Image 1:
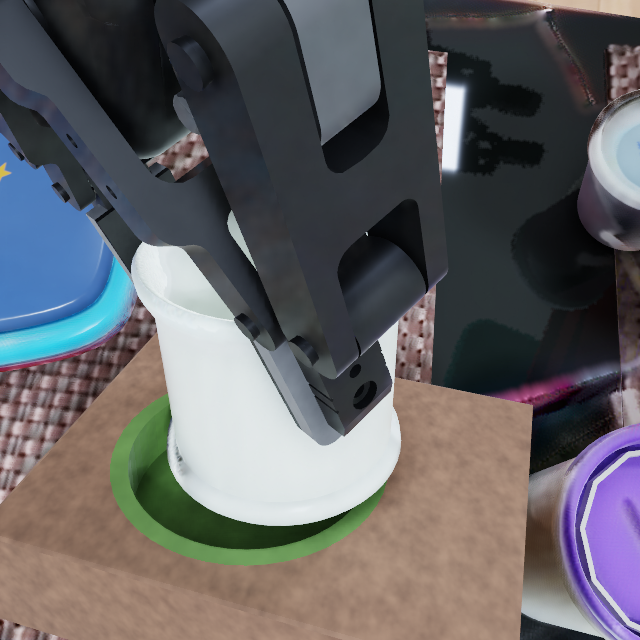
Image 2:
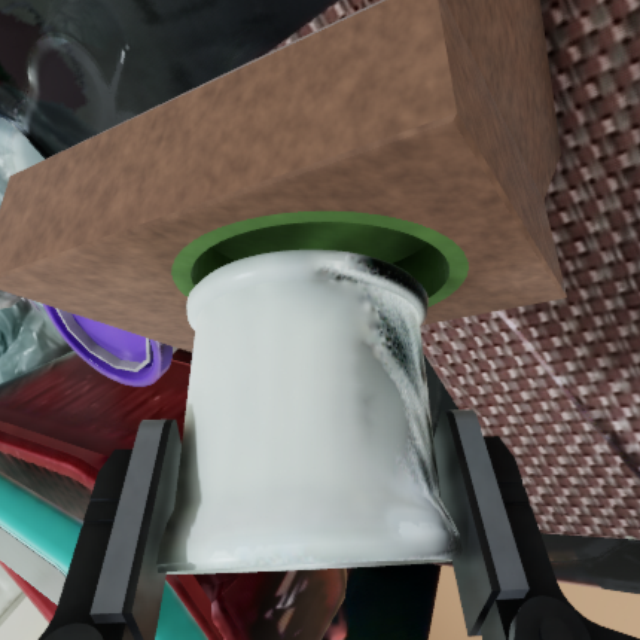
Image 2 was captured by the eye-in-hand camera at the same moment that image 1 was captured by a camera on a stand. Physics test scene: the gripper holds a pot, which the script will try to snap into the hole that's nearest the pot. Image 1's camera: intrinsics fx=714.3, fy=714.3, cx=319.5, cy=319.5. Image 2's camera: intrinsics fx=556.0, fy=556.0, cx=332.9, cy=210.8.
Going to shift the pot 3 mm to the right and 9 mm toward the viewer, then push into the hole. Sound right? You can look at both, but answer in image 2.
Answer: No. Swing the pot's back end 3.5 degrees away from the viewer, pivoting on its leading end. Then make that move, and push it straight in.
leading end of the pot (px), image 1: [284, 438]
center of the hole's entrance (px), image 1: [251, 453]
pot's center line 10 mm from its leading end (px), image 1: [283, 411]
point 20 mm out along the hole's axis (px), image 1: [250, 397]
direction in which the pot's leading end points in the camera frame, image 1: [0.01, 0.83, 0.56]
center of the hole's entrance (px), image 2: [320, 282]
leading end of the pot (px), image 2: [308, 304]
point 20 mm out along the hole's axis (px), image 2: [321, 357]
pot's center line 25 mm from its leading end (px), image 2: [308, 396]
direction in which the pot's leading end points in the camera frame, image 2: [-0.03, -0.84, 0.55]
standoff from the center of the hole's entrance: 3 mm
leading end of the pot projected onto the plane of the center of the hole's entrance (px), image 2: [308, 295]
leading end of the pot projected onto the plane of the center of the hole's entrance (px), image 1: [284, 446]
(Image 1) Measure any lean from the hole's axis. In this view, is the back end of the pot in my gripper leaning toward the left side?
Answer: Yes
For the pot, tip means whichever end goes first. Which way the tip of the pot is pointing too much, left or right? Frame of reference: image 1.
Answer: It points too much to the right.
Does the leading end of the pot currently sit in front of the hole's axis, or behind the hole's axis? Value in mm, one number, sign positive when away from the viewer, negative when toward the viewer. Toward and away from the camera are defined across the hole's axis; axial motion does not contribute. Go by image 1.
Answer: 3
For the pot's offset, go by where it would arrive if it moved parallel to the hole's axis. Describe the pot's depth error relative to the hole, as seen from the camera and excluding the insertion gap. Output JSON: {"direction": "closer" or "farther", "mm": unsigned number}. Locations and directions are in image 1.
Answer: {"direction": "farther", "mm": 3}
